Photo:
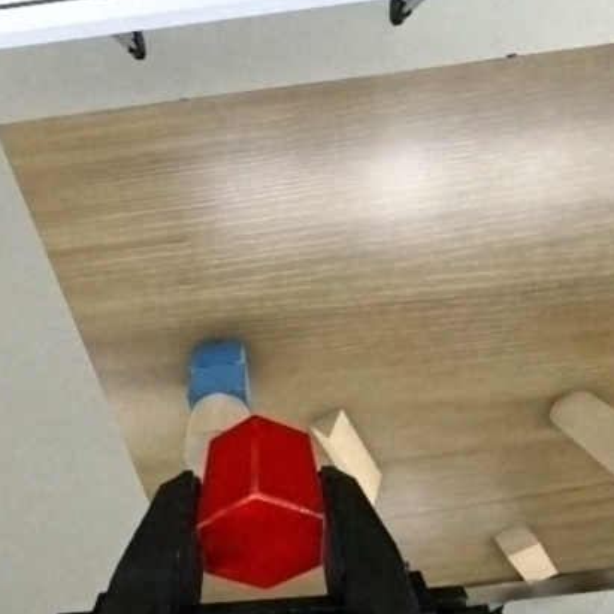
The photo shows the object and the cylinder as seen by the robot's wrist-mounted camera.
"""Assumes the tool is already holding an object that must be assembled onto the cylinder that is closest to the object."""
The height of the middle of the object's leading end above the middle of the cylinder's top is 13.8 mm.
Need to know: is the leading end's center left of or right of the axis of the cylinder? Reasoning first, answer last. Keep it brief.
Leading end at (260, 458), cylinder at (216, 456)
Gap along the axis ≈ 13.8 mm
Pushed straight on, it lands at (260, 436)
Its miss has a component of 42.8 px right
Scale that way ≈ 2.34 px/mm
Offset = 42.8 / 2.34 = 18.3 mm
Answer: Right

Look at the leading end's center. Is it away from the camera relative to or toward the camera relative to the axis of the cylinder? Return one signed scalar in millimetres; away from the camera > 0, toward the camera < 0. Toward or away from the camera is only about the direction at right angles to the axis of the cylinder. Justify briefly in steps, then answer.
Leading end at (260, 458), cylinder at (216, 456)
Gap along the axis ≈ 13.8 mm
Pushed straight on, it lands at (260, 436)
Its miss has a component of 22.6 px toward the camera
Scale that way ≈ 1.8 px/mm
Offset = 22.6 / 1.8 = 12.6 mm
Answer: -12.6

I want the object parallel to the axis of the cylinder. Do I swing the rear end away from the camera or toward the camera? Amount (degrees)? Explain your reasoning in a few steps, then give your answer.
Leading end at (260, 458)
30 mm back along its center line: (261, 520)
If it were straight, that would be at (262, 523)
The difference has a component of 2.7 px toward the camera
At about 2.11 px/mm, that's 2.7 / 2.11 = 1.3 mm
Its rear end leans asin(1.3 / 30) = 2° that way, so its leading end points away from the camera
Answer: 2 degrees away
